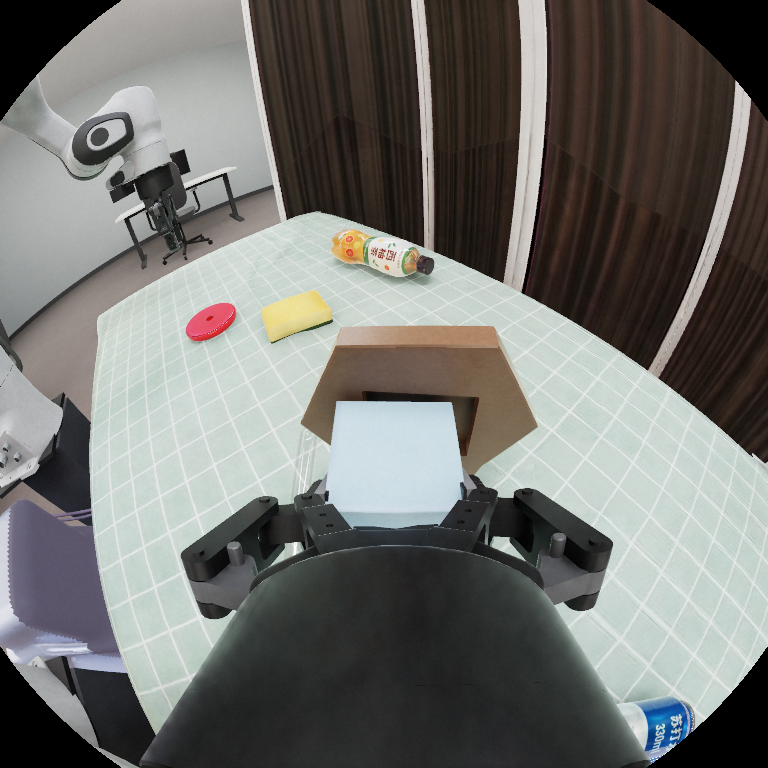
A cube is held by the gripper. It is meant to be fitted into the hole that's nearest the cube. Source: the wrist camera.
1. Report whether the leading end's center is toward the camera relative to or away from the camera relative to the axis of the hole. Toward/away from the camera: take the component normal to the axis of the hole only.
Away

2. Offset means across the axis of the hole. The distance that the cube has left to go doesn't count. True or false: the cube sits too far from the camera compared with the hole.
True

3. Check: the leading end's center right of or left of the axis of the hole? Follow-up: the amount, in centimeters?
Left, 1.58 cm

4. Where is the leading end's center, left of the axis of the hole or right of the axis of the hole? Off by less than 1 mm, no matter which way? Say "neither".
Left

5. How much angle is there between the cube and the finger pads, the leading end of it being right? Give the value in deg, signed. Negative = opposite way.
1

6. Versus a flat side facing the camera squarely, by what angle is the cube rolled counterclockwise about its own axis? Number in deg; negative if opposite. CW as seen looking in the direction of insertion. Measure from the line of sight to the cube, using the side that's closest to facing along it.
2

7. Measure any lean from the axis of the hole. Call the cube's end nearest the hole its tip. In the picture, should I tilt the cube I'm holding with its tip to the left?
No

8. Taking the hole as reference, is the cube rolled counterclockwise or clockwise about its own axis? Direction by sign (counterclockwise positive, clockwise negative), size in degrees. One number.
-1

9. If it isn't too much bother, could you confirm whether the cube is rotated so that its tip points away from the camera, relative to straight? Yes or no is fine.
Yes
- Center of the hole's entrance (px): (418, 428)
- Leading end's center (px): (393, 435)
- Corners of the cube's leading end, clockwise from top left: (330, 400), (452, 395), (443, 461), (349, 464)
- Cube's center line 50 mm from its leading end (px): (394, 505)
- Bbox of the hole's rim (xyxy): [355, 391, 480, 456]
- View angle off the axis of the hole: 55°
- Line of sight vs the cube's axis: 54°
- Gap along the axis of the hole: 0.41 cm
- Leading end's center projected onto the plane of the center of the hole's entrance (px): (394, 430)
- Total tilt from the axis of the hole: 5°
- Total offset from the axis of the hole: 1.62 cm
